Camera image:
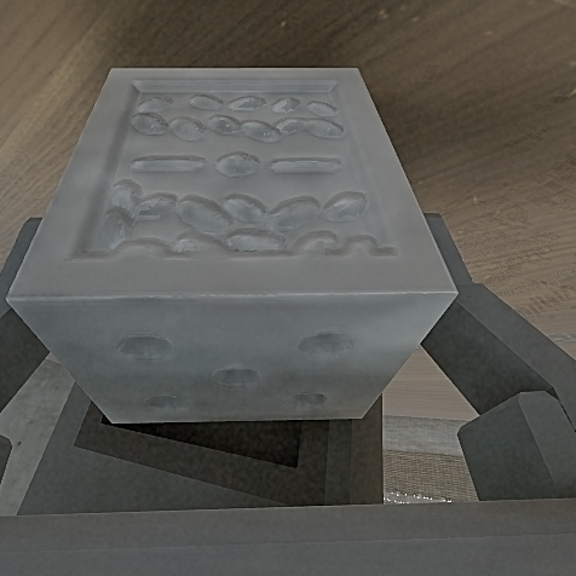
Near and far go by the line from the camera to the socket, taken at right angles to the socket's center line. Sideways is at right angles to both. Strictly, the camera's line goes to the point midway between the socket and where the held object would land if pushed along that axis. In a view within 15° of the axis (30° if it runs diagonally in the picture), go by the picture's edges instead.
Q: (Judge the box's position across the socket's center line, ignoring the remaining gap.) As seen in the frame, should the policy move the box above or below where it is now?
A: Below
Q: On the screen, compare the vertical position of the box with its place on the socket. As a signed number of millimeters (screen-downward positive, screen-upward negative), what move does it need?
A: +8 mm
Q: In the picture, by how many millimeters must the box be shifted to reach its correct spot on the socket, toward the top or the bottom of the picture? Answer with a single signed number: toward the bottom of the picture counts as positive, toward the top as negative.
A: +8 mm
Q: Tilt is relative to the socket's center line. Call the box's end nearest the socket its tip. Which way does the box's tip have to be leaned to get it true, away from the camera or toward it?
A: Toward
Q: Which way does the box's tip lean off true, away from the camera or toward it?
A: Away
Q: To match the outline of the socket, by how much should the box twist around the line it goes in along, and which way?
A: Clockwise, 14°.
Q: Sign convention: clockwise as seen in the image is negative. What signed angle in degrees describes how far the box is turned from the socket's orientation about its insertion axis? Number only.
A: 14
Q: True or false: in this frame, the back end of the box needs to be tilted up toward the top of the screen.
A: False
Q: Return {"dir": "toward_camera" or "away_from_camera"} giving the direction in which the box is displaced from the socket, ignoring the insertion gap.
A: {"dir": "toward_camera"}
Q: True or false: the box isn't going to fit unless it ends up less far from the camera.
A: False
